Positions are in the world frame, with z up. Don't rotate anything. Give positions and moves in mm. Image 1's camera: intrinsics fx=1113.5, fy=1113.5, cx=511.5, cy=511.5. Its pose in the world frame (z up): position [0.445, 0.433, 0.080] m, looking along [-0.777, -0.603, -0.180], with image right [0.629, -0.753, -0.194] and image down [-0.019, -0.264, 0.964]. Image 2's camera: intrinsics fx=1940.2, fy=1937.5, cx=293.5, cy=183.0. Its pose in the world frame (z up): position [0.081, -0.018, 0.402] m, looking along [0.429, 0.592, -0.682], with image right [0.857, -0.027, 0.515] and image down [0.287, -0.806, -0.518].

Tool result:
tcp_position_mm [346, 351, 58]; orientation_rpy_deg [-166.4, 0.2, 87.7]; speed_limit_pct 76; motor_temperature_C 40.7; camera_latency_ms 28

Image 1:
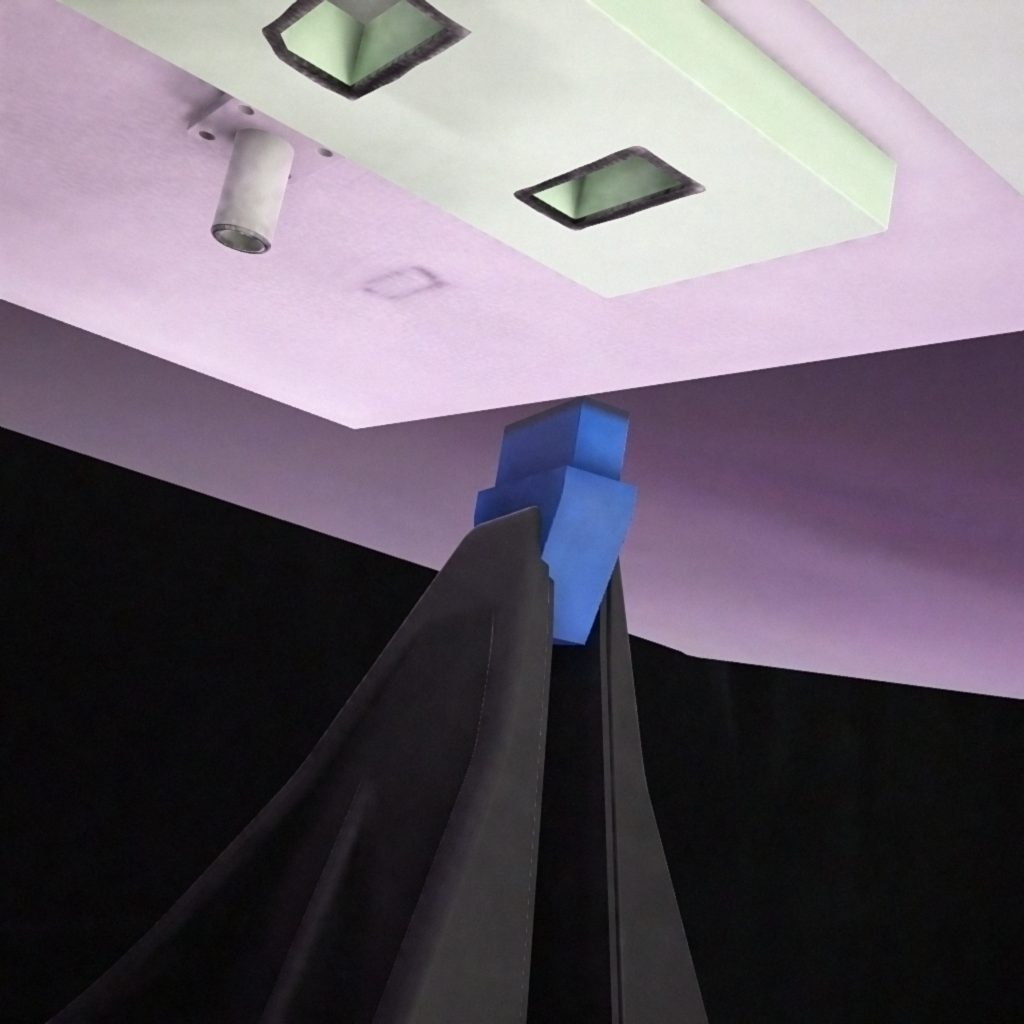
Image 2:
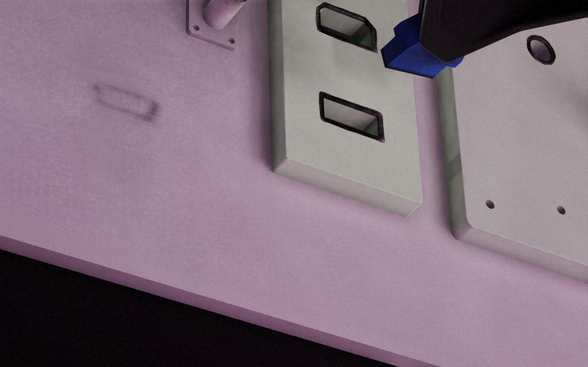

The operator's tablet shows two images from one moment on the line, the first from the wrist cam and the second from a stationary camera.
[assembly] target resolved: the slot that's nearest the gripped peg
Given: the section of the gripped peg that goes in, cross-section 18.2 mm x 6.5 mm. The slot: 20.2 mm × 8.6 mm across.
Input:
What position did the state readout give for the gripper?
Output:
[346, 351, 58]
